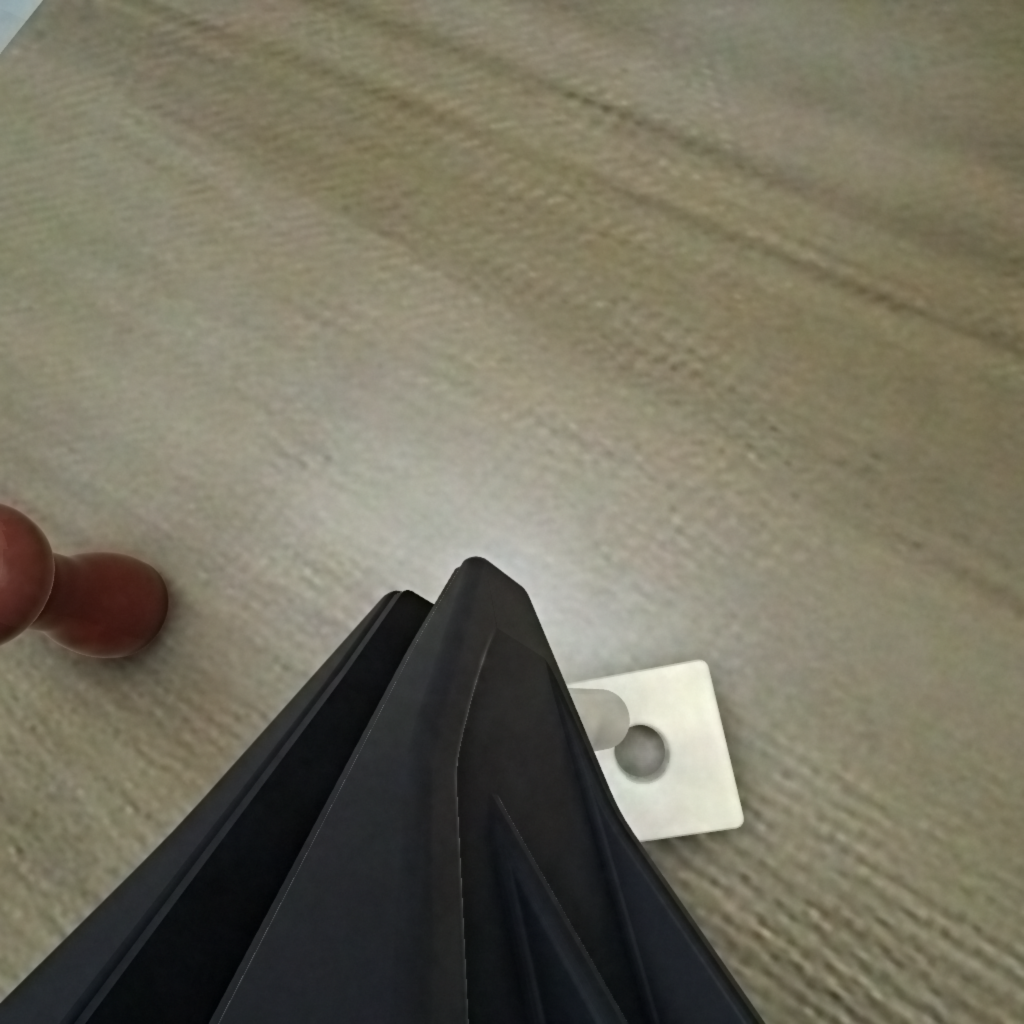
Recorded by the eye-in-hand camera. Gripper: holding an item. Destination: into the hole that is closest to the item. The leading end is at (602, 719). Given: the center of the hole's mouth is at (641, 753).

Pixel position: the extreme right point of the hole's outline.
(671, 753)
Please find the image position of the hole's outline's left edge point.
(612, 753)
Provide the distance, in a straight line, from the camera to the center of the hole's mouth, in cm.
15.1 cm
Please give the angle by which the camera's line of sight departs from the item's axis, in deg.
18°
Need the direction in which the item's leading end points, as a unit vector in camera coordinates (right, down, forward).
[0.40, 0.21, 0.89]
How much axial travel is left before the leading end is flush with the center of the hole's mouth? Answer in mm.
Hard to tell when looking along the axis: roughly 19 to 35 mm. A look from the side would settle it.
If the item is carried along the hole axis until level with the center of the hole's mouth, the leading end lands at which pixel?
(604, 719)
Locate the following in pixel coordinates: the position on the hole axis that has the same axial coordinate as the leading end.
(646, 759)
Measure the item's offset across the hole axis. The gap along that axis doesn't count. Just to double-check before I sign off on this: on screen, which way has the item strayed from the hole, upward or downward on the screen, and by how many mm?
Upward, 5.8 mm
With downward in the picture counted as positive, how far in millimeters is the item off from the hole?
-5.8 mm
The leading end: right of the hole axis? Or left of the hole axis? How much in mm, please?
left, 6.5 mm
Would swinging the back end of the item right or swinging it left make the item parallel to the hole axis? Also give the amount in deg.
right, 17°
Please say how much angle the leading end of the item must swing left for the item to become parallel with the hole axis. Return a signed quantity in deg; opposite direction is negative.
17
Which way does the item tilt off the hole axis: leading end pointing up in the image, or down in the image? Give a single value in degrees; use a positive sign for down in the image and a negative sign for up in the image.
-1
